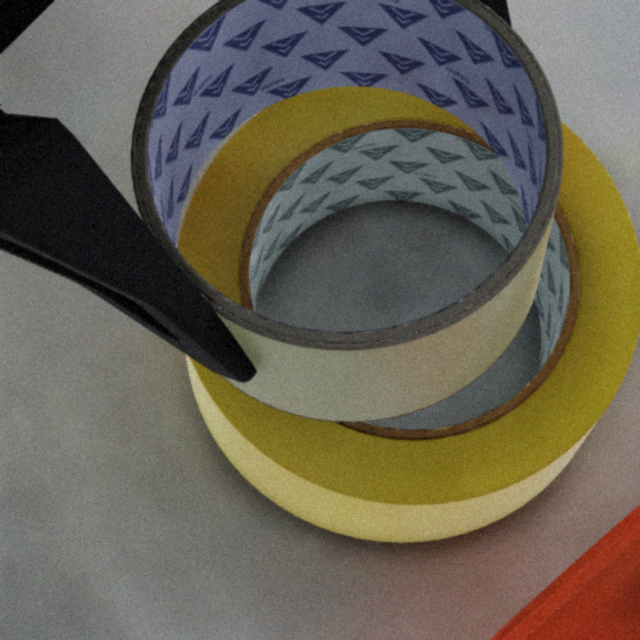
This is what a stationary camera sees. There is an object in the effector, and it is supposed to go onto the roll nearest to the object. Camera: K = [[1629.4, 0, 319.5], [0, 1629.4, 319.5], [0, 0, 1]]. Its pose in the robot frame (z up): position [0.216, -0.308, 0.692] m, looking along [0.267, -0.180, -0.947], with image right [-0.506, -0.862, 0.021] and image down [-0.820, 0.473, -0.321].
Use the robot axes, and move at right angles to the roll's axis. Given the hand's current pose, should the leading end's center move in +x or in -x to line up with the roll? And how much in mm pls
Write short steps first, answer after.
Move right ≈ 14.2 mm, along [-0.64, -0.77, 0.00]
Move away from the camera ≈ 7.1 mm, along [0.77, -0.64, 0.00]
x: 14.2 × -0.64 + 7.1 × 0.77 = -3.6 mm
Answer: 3.6 mm -x
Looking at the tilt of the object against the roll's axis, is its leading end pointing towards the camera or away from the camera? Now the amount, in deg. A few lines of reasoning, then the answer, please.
If it were straight, the object would be seen about 22° from end-on
It's seen about 24° from end-on
Its top leans 24 - 22 = 2° away from the camera, so its leading end points towards the camera
Answer: 2° towards
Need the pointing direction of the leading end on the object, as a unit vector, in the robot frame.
[-0.07, -0.03, -1.00]
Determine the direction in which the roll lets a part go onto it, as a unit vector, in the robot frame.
[0.00, 0.00, -1.00]
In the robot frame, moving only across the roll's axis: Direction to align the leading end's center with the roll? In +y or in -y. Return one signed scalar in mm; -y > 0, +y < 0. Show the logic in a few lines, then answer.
Move right ≈ 14.2 mm, along [-0.64, -0.77, 0.00]
Move away from the camera ≈ 7.1 mm, along [0.77, -0.64, 0.00]
y: 14.2 × -0.77 + 7.1 × -0.64 = -15.5 mm
Answer: 15.5
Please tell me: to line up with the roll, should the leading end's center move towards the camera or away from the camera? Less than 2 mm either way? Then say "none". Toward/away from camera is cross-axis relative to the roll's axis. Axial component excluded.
Away
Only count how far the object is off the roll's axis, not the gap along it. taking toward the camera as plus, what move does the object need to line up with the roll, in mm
-7.1 mm
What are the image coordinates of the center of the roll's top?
[409, 273]
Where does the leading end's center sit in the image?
[351, 241]
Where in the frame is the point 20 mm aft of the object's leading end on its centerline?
[349, 201]
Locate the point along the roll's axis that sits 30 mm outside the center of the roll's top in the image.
[419, 226]
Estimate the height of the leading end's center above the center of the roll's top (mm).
32.5
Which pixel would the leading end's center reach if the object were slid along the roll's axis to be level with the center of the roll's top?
[345, 291]
